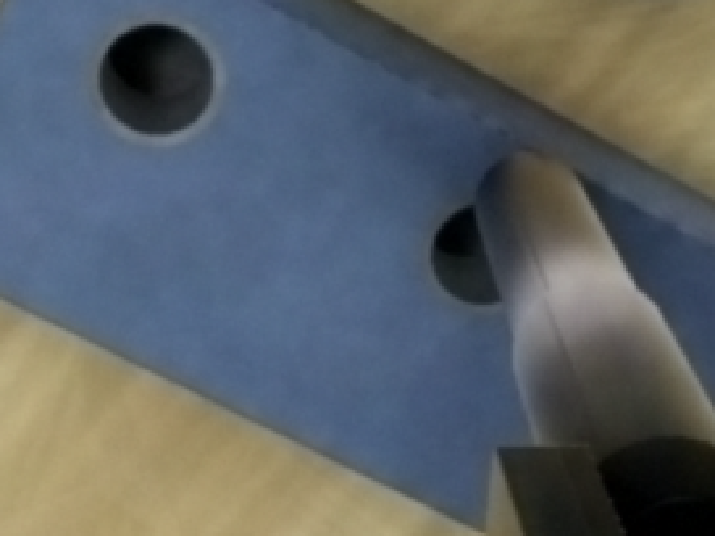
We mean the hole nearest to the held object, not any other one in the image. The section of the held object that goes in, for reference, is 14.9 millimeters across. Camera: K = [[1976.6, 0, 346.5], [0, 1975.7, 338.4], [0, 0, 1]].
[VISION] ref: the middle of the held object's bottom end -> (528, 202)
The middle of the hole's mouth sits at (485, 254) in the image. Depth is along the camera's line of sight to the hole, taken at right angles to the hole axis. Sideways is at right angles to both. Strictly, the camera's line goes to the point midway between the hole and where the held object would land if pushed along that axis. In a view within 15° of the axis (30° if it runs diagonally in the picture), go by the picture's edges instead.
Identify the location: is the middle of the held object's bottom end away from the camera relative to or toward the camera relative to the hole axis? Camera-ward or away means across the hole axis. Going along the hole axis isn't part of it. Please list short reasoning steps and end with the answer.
Leading end at (528, 202), hole at (485, 254)
Gap along the axis ≈ 6.0 mm
Pushed straight in, it lands at (521, 188)
Its miss has a component of 47.3 px toward the camera
Scale that way ≈ 6.59 px/mm
Offset = 47.3 / 6.59 = 7.2 mm
Answer: Toward

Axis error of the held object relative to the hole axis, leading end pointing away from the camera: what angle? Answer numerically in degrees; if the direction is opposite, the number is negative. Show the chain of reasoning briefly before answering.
If it were straight, the held object would be seen about 21° from end-on
It's seen about 16° from end-on
Its back end leans 21 - 16 = 5° toward the camera, so its leading end points away from the camera
Answer: 5

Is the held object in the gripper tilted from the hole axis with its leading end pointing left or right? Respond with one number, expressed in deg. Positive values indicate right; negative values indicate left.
0
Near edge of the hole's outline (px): (466, 206)
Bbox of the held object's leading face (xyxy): [474, 149, 582, 254]
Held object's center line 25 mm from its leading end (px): (548, 252)
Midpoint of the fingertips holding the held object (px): (661, 530)
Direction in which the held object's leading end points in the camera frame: [-0.02, -0.31, 0.95]
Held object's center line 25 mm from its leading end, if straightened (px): (556, 267)
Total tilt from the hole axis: 5°
